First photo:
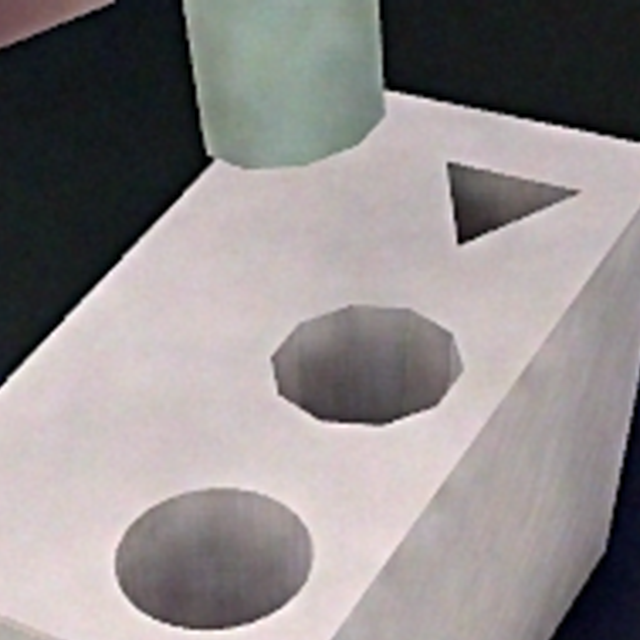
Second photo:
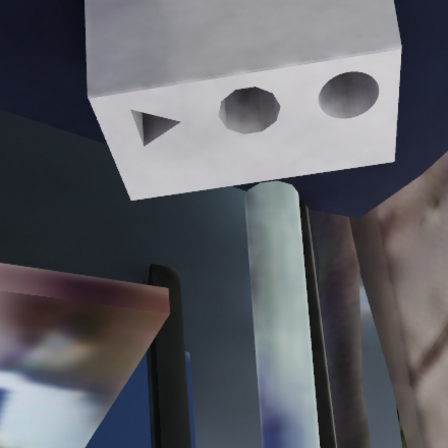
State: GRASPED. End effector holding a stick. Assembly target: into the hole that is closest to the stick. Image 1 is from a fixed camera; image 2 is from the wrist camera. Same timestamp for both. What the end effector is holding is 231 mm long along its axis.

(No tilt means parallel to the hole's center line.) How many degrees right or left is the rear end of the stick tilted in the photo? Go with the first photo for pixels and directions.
5° left.
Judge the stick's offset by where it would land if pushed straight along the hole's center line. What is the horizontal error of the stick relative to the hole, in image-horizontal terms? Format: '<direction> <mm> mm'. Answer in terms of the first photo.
left 5.5 mm
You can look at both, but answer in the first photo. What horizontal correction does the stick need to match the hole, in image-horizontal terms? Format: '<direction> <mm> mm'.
right 5.5 mm
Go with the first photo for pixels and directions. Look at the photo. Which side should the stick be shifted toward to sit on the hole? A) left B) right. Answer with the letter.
B
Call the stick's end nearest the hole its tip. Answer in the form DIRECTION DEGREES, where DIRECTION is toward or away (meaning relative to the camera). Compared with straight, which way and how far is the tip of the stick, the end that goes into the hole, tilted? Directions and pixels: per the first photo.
toward 5
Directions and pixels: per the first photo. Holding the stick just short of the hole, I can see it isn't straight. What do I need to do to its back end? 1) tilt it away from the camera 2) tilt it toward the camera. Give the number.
2
